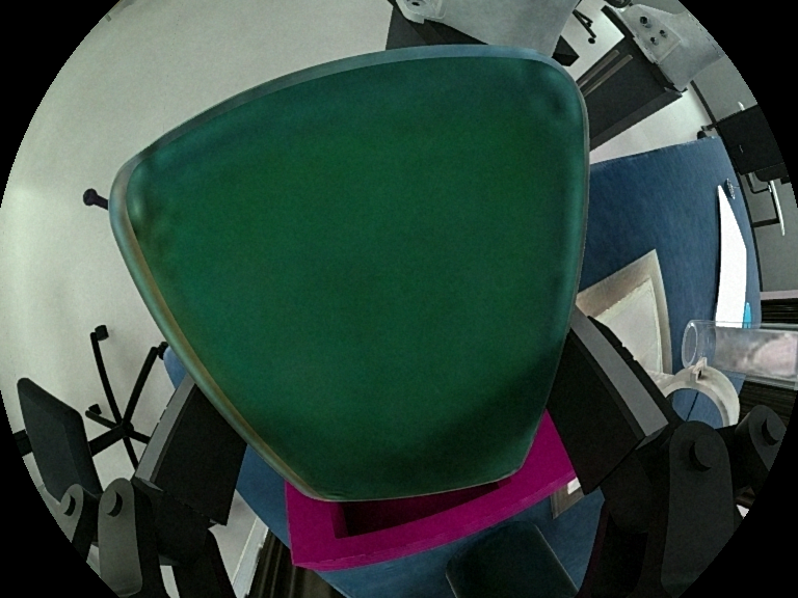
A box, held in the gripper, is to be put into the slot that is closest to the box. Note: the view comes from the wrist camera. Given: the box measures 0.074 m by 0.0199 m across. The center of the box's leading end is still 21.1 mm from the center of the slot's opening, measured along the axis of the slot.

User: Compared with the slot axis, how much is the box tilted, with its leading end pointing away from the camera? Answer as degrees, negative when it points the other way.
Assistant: -1
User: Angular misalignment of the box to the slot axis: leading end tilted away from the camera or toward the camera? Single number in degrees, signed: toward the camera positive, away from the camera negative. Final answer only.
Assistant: 1
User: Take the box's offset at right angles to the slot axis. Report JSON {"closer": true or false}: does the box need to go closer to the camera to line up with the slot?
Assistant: {"closer": true}
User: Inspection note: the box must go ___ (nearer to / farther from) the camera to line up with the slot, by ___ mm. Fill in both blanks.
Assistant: Nearer to, 2.2 mm
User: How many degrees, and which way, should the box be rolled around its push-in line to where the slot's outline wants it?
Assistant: 12° counterclockwise.
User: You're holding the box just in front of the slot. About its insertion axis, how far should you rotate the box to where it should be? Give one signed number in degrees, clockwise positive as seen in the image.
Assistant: -12°
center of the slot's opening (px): (418, 494)
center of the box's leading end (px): (410, 472)
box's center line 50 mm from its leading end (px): (381, 387)
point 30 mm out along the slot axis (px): (409, 468)
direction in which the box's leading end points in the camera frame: [0.16, 0.84, 0.52]
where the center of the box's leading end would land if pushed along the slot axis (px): (416, 490)
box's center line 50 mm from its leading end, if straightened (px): (384, 388)
